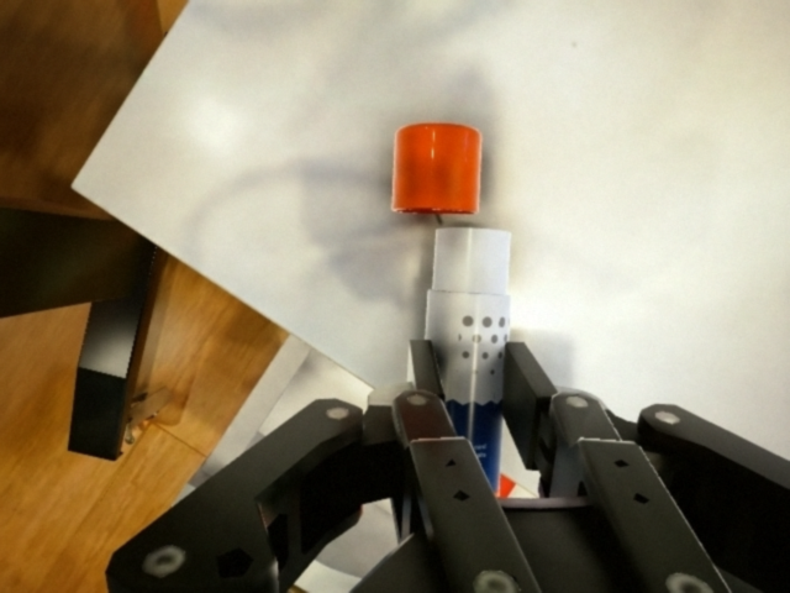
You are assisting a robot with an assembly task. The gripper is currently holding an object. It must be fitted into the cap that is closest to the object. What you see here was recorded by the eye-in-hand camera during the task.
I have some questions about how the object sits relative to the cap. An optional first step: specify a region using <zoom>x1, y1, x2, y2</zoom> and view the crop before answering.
<zoom>340, 170, 700, 530</zoom>
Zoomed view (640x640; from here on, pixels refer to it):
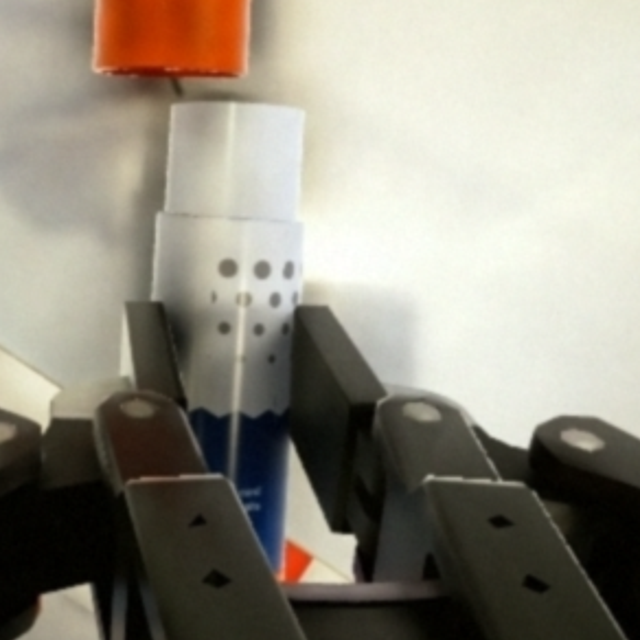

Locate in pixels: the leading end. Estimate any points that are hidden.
(237, 109)

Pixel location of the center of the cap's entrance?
(169, 73)

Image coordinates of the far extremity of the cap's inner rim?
(171, 77)

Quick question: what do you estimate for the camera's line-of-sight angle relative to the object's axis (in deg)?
85

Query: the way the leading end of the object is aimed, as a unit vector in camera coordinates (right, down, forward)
[0.06, -1.00, -0.03]

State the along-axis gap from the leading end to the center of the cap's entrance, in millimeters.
5.7

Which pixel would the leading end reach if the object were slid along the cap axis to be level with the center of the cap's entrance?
(238, 76)

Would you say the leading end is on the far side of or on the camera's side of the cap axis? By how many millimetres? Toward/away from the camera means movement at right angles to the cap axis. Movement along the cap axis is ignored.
Can't tell exactly from this view: somewhere between 18.0 mm to the camera's side and 7.0 mm to the far side. A closer look or another angle would help.

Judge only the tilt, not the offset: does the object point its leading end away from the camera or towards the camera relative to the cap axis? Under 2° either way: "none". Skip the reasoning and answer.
Away

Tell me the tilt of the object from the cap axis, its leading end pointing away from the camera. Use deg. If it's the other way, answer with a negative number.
4

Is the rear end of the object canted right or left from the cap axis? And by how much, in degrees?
1° left
